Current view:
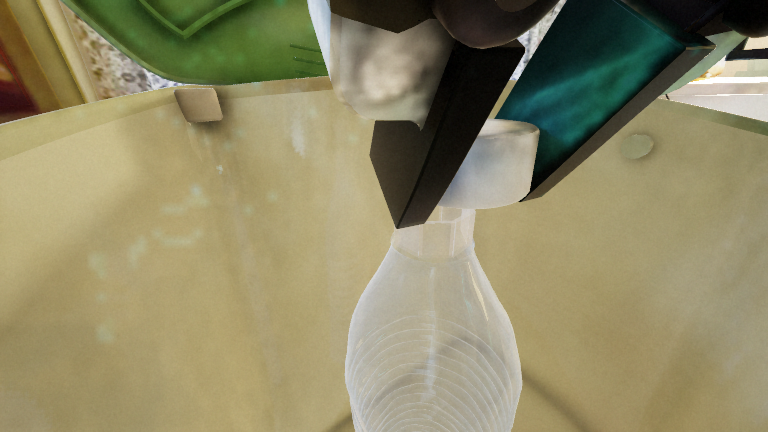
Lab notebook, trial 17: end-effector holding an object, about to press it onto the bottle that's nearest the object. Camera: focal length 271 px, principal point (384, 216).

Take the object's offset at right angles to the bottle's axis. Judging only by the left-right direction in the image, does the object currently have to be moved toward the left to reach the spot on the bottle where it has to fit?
Yes
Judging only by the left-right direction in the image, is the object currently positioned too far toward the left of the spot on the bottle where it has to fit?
No
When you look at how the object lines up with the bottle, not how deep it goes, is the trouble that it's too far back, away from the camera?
No
